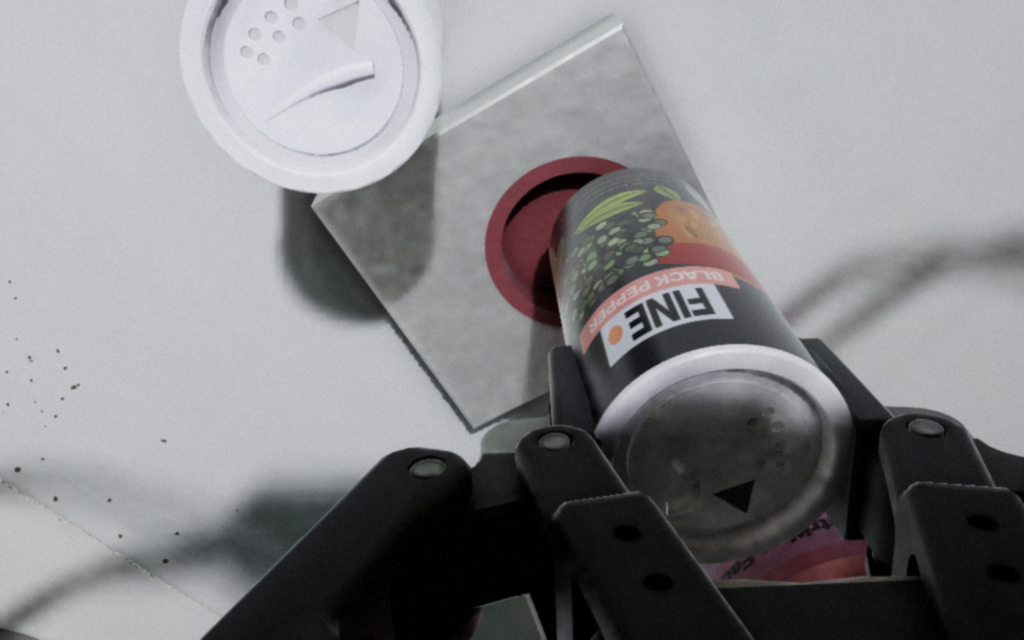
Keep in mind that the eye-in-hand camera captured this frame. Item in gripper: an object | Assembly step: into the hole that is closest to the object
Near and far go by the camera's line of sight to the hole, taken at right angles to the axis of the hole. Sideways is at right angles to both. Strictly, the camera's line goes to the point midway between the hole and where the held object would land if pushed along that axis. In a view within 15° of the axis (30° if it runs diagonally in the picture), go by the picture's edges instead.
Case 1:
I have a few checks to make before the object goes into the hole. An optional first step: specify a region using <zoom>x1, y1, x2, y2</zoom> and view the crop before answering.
<zoom>280, 20, 820, 560</zoom>
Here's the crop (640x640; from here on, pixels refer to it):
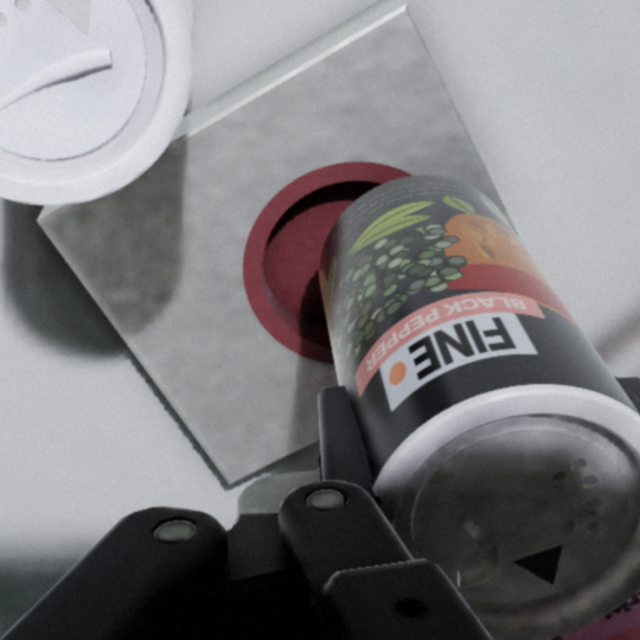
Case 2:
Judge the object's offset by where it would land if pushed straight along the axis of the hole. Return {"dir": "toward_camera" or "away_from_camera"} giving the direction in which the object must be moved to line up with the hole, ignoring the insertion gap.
{"dir": "away_from_camera"}
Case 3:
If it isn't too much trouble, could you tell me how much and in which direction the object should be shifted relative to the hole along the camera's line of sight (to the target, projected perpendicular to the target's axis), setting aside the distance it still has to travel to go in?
4 mm away from the camera
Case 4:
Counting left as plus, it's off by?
-13 mm
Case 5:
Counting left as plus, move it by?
13 mm
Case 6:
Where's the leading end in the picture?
(417, 269)
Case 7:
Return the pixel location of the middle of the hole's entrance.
(352, 268)
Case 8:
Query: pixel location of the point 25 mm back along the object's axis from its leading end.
(438, 322)
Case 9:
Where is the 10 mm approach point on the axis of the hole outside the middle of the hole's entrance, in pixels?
(357, 286)
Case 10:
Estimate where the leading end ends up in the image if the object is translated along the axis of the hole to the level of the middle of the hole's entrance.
(402, 234)
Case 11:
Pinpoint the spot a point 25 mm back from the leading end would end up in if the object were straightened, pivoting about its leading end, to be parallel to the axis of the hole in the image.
(439, 322)
